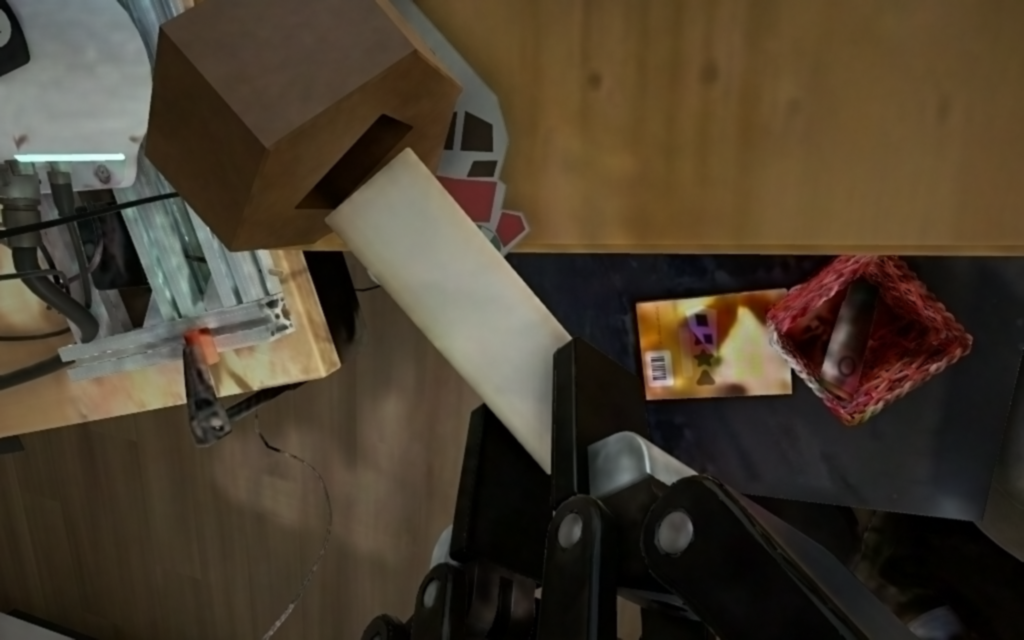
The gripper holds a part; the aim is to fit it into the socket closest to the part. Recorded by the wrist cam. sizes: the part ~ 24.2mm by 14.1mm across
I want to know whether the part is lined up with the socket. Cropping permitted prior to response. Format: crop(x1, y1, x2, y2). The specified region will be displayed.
crop(230, 0, 630, 400)
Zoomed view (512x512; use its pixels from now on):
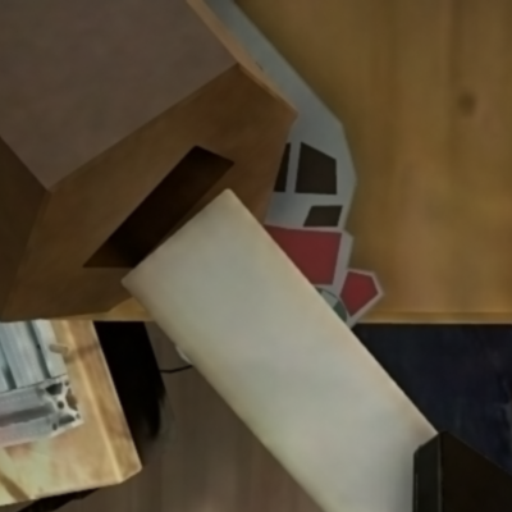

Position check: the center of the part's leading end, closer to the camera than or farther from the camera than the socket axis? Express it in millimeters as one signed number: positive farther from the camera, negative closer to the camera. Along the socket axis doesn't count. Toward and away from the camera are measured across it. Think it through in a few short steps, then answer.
Leading end at (181, 240), socket at (161, 212)
Gap along the axis ≈ 5.8 mm
Pushed straight in, it lands at (160, 215)
Its miss has a component of 1.1 px farther from the camera
Scale that way ≈ 2.08 px/mm
Offset = 1.1 / 2.08 = 0.5 mm
=> +0.5

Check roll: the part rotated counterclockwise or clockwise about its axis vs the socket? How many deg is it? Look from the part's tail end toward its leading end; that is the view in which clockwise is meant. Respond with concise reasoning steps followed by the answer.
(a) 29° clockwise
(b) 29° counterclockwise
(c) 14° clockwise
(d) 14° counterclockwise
Across its leading end, its midline runs from (130, 285) to (233, 195)
Matched to the socket, that would run from (136, 285) to (229, 193)
So it's rolled about 14° clockwise
=> c

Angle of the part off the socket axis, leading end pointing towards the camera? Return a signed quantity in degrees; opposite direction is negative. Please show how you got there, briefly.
If it were straight, the part would be seen about 73° from end-on
It's seen about 76° from end-on
Its tail end leans 76 - 73 = 3° farther from the camera, so its leading end points closer to the camera
=> +3
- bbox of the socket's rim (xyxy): [80, 144, 235, 268]
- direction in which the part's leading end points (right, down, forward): [-0.65, -0.76, -0.08]
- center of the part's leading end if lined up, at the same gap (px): (183, 238)
